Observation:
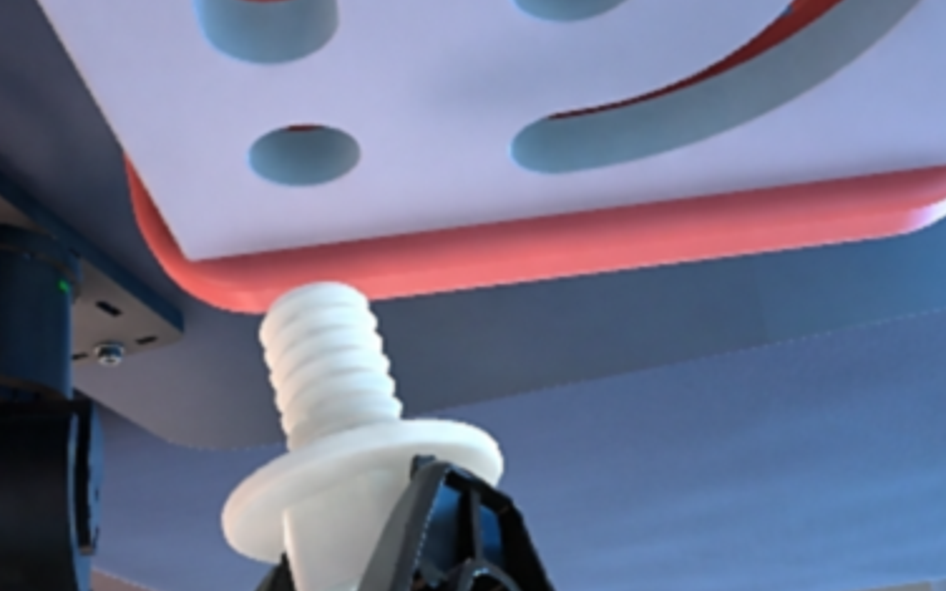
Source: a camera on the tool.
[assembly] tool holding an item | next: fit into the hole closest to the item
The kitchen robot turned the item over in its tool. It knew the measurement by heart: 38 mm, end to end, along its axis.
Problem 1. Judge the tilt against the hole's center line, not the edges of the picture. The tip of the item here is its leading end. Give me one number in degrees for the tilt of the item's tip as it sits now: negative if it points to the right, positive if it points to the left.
+9°

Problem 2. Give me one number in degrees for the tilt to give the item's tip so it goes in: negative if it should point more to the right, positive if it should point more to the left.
-9°

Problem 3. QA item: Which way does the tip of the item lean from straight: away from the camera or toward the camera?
The tip leans 5° away from the camera.

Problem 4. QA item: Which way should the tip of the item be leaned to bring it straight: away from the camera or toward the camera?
The tip should be leaned 5° toward the camera.

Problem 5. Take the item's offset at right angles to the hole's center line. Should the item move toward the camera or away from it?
away

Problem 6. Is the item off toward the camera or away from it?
toward
